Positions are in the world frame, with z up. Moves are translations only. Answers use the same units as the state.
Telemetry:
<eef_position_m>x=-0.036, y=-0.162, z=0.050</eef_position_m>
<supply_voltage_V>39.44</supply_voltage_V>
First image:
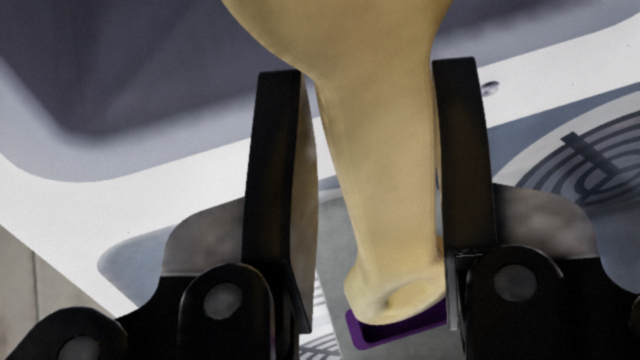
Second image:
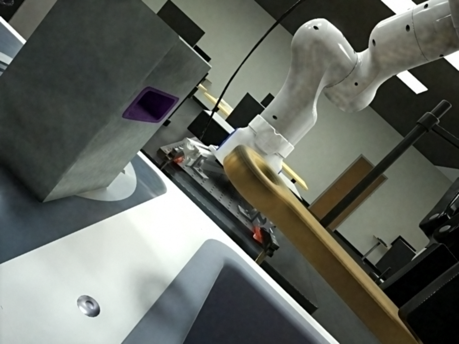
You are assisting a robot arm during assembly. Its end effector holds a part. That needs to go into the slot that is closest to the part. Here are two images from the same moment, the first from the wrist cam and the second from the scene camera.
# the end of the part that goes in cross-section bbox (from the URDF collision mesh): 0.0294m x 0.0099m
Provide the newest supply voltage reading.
39.44 V

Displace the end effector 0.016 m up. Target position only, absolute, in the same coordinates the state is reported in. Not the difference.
x=-0.036, y=-0.162, z=0.066
